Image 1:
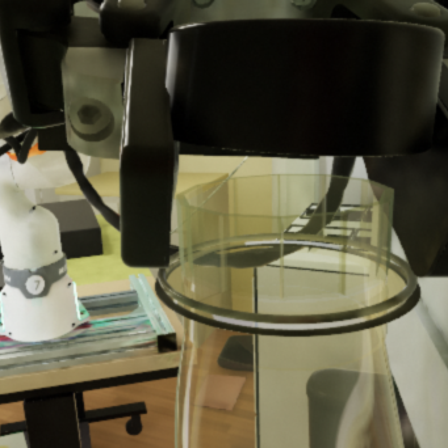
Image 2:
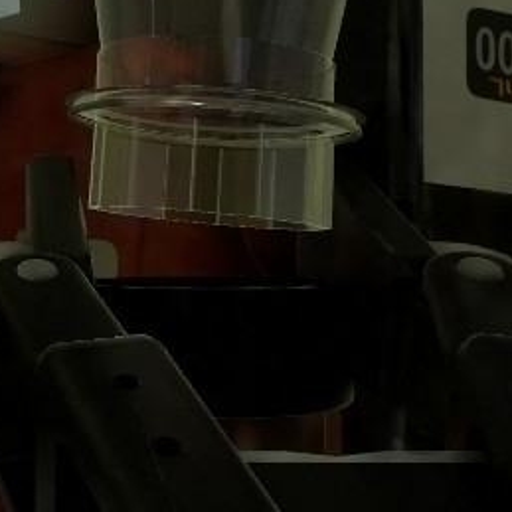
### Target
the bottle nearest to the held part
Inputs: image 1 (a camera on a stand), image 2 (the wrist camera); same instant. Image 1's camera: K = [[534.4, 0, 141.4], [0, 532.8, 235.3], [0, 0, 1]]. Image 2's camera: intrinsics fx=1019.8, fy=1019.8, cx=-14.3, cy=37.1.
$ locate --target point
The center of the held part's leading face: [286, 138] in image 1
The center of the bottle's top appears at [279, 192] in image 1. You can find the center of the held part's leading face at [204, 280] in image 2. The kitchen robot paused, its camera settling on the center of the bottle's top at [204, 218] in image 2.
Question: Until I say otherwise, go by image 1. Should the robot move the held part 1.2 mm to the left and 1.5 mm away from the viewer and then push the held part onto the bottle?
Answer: No. Swing the held part's tail end 6° to the left, pivoting on its leading end. Then make that move, and slide it straight on.
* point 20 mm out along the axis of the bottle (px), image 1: [278, 66]
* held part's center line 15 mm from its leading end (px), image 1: [297, 38]
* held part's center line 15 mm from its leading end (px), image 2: [208, 388]
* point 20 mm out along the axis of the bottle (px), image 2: [196, 360]
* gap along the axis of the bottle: 8.9 mm
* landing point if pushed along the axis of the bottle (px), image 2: [208, 219]
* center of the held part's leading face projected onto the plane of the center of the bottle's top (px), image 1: [286, 193]
